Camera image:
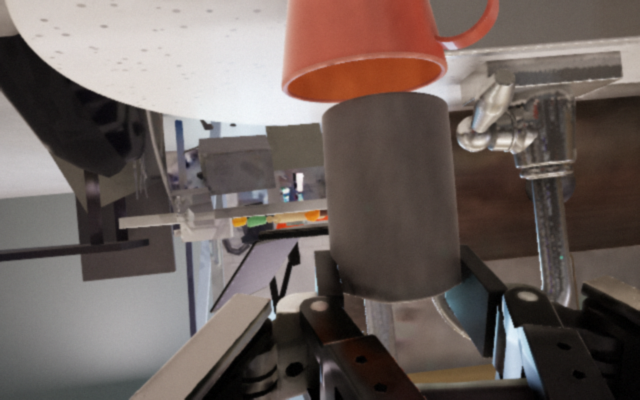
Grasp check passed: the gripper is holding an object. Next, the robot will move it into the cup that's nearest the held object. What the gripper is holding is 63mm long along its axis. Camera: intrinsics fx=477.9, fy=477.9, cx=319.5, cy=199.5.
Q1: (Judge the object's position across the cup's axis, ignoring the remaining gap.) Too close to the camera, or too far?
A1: Too close.

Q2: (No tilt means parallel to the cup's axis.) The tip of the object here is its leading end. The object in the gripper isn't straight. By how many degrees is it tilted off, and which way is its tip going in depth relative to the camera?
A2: 6°, tip away from the camera

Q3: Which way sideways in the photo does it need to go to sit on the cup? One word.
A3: left

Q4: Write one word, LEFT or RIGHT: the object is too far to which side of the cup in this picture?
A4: RIGHT

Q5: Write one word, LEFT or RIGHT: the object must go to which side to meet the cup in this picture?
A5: LEFT
